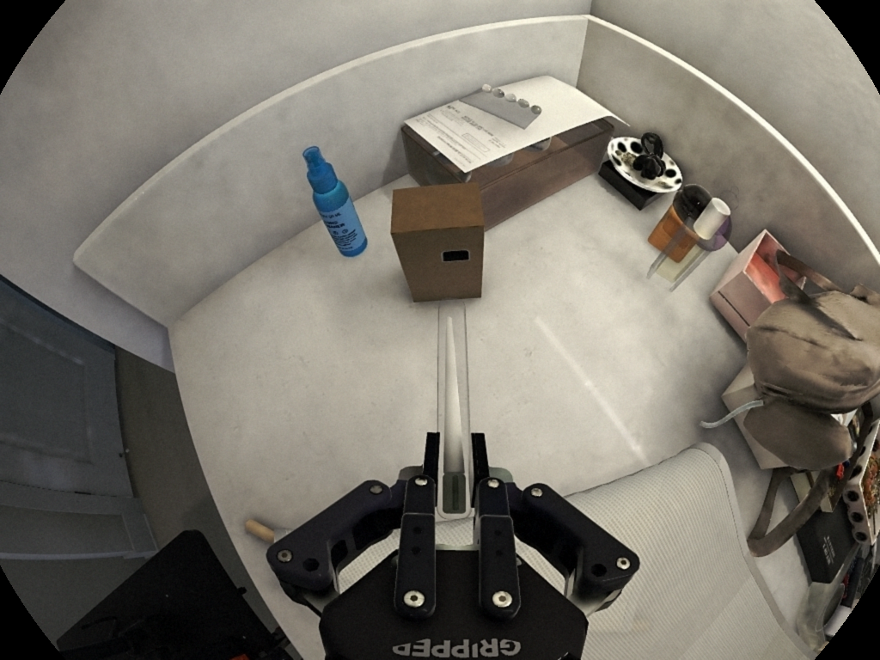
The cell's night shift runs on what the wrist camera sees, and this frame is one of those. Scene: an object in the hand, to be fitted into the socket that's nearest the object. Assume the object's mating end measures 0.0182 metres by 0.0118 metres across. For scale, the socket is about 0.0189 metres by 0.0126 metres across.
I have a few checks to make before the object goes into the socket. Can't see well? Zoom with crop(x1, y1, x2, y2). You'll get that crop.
crop(340, 200, 530, 390)
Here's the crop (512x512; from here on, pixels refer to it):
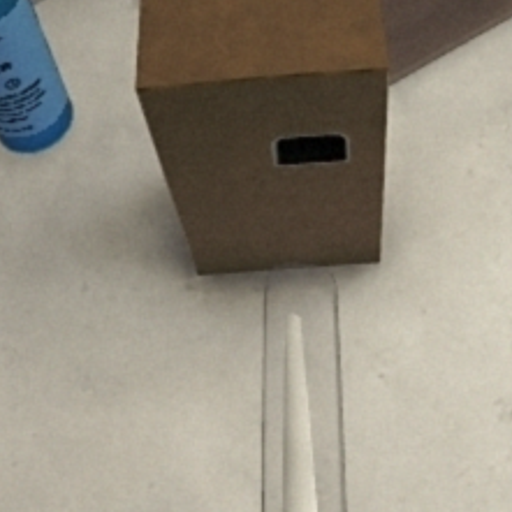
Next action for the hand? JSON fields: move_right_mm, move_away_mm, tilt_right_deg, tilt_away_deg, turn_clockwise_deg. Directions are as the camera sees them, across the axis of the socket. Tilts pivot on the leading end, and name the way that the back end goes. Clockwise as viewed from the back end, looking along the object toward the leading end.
{"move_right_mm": 5.2, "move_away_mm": -8.0, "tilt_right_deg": 1, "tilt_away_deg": 11, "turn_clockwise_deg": -10}
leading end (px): (299,272)
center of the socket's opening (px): (310,150)
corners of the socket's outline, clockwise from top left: (273,139), (346,133), (346,160), (277,165)
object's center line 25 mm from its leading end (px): (301,354)
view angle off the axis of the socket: 55°
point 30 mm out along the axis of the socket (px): (318,248)
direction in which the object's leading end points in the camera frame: [0.00, -0.84, 0.55]
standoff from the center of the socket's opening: 32.4 mm
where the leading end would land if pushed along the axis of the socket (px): (292,167)
